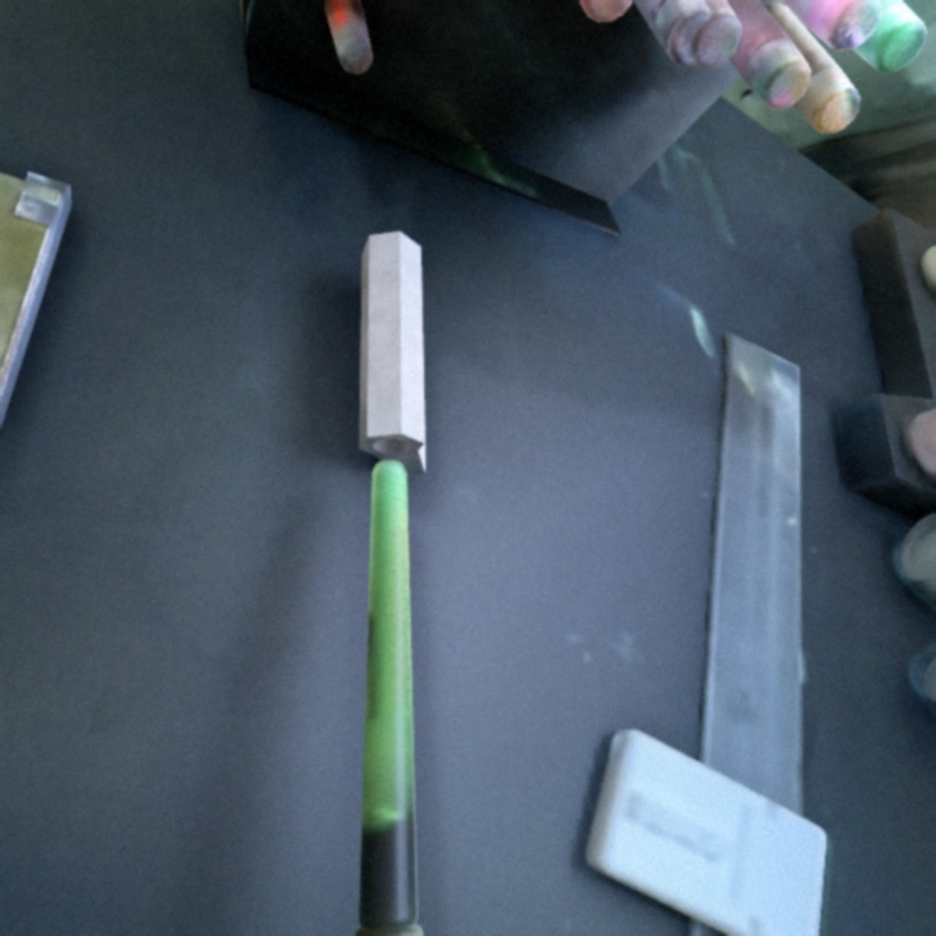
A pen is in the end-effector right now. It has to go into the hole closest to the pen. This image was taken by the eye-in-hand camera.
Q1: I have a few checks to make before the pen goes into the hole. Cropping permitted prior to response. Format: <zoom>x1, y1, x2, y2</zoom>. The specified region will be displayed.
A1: <zoom>280, 420, 480, 620</zoom>
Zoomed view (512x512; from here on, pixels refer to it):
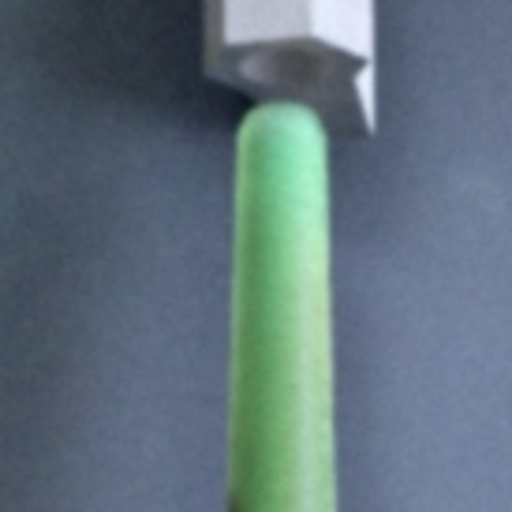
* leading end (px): [282, 116]
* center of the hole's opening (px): [287, 68]
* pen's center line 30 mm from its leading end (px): [280, 421]
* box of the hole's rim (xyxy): [238, 49, 336, 86]
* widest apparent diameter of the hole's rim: 98 px
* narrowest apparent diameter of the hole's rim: 37 px
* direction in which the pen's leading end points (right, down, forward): [-0.06, -0.86, 0.51]
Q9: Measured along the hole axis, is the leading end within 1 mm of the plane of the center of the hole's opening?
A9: no
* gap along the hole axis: 0.006 m
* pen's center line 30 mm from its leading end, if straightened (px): [282, 438]
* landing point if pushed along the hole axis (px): [282, 55]
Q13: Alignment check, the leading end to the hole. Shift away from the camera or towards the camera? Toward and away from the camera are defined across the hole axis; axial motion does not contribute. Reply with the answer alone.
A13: away
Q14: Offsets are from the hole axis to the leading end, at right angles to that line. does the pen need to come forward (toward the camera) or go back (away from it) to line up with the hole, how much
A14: back, 3 mm
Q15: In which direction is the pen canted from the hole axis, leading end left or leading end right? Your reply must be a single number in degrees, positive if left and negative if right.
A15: -0.3
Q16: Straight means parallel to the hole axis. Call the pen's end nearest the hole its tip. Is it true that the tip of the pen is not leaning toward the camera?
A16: Yes
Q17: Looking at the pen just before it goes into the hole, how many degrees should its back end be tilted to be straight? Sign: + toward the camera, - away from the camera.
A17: -10.1°
